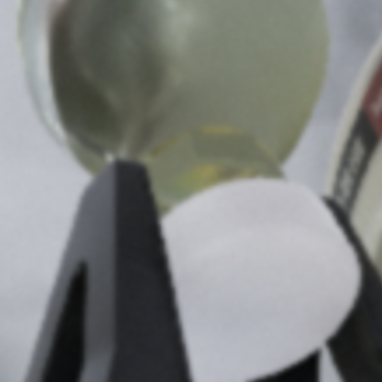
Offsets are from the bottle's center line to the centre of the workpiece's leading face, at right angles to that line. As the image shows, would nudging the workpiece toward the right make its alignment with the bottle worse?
Yes
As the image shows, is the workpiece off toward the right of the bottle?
Yes
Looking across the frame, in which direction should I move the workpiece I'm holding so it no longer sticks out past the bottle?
To the left.
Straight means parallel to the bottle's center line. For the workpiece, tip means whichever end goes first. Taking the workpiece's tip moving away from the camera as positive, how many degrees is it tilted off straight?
-5.5°
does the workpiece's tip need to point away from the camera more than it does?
yes
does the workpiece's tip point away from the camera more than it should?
no
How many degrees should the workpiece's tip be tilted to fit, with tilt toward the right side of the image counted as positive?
7.2°
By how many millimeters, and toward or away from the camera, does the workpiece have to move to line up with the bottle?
2.2 mm away from the camera.
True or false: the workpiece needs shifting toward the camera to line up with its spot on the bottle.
False
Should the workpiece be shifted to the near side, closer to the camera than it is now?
No
